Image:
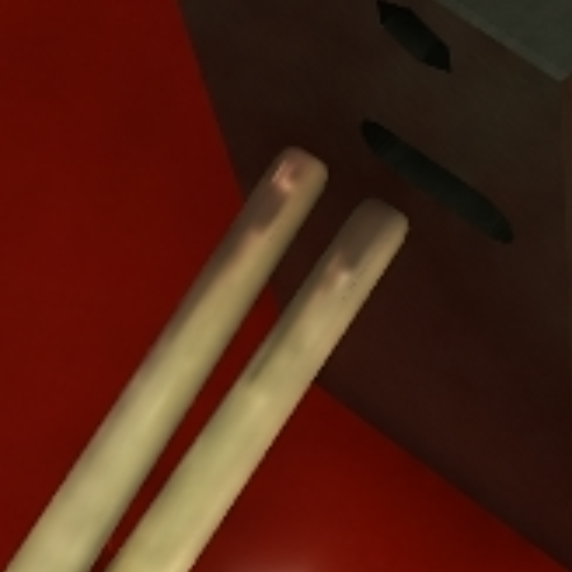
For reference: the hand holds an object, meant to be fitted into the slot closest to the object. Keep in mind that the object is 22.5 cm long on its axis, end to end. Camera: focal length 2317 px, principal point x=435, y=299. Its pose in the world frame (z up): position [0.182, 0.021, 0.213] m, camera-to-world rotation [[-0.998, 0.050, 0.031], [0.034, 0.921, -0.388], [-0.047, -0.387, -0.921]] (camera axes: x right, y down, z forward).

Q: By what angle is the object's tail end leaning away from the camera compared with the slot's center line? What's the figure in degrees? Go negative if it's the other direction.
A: 16
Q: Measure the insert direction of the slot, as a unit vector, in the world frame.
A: [-0.65, -0.76, 0.00]
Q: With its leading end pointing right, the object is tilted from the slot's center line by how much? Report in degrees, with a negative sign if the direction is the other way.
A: -8
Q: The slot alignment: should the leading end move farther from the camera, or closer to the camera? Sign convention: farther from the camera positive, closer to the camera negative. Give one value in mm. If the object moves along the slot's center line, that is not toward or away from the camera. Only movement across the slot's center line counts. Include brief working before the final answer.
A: Leading end at x=351, y=180, slot at x=436, y=181
Gap along the axis ≈ 3.0 mm
Pushed straight in, it lands at x=379, y=148
Its miss has a component of 12.9 px farther from the camera
Scale that way ≈ 4.61 px/mm
Offset = 12.9 / 4.61 = 2.8 mm
Answer: -2.8
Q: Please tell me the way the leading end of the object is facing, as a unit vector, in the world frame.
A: [-0.59, -0.75, 0.31]
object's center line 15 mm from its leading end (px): x=230, y=367
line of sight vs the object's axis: 89°
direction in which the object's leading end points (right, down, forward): [0.54, -0.84, -0.01]
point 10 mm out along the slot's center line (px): x=341, y=291
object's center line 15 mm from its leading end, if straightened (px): x=206, y=344
